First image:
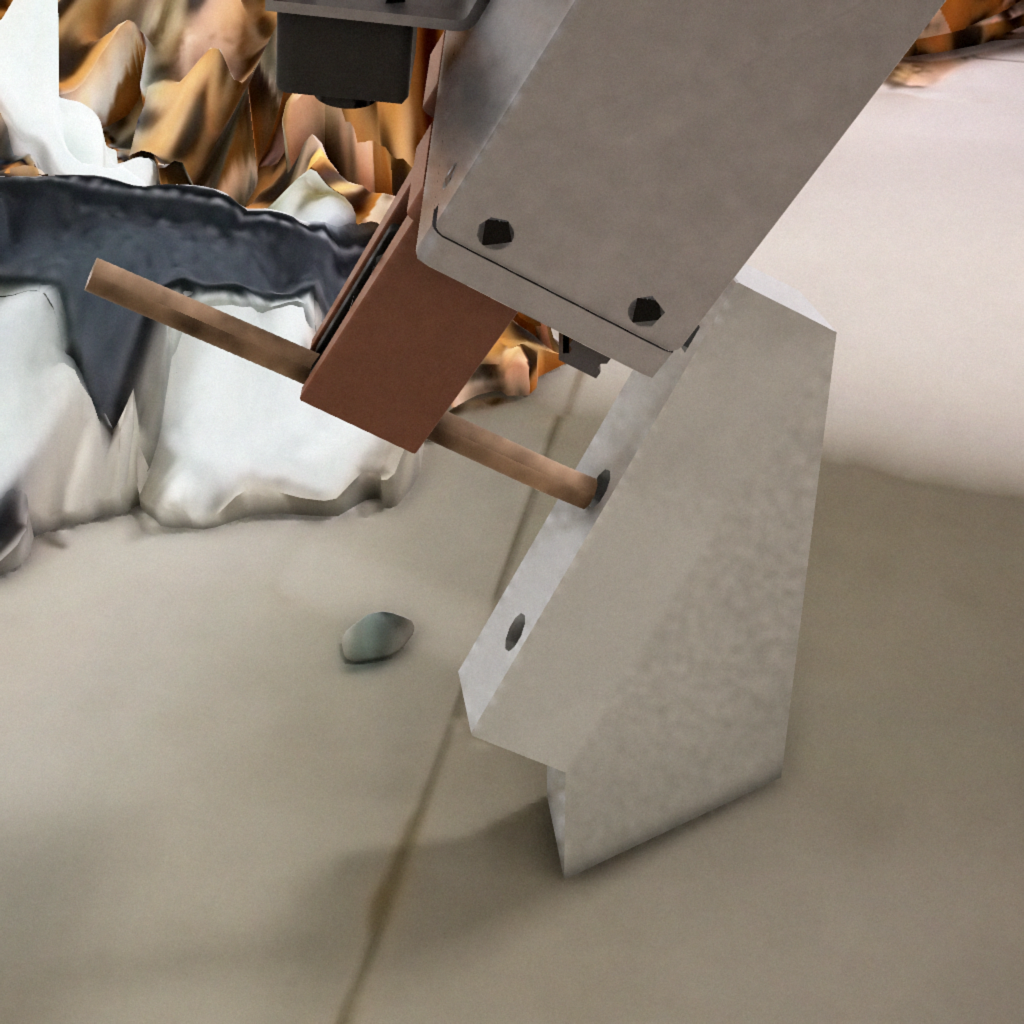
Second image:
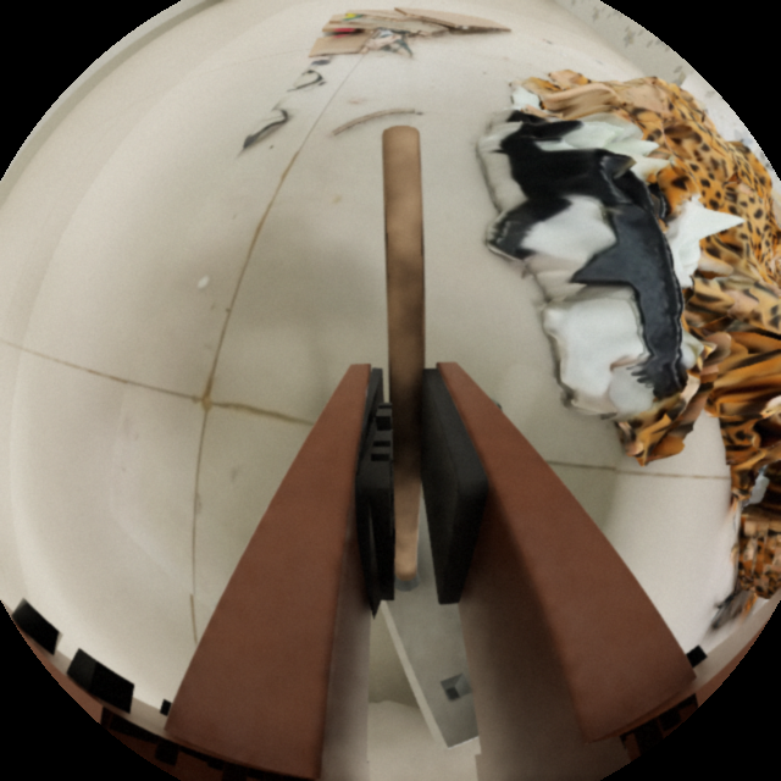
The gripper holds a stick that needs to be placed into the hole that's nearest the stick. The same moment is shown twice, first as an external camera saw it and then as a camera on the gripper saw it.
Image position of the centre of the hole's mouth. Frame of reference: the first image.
(599, 488)
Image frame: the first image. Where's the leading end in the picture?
(589, 494)
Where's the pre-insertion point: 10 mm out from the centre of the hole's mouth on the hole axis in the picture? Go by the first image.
(559, 470)
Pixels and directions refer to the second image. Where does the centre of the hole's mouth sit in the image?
(405, 579)
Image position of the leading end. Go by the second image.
(405, 571)
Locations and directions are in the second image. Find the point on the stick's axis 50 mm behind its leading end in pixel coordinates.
(405, 439)
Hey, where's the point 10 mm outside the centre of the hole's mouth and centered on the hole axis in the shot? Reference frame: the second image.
(405, 562)
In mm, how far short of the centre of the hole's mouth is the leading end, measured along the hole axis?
1 mm
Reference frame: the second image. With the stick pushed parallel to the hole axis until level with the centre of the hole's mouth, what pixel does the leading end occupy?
(405, 573)
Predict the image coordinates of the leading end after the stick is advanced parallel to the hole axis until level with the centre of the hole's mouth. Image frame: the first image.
(593, 495)
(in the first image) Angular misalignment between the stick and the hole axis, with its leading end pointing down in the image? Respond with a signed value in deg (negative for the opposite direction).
-1
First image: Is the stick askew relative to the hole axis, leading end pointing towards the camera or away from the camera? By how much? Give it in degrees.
Towards, 1 deg
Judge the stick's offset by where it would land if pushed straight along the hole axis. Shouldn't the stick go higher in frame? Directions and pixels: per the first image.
Yes
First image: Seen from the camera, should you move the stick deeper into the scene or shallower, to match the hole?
Shallower
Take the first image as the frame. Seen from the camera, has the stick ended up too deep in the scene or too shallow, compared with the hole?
Too deep
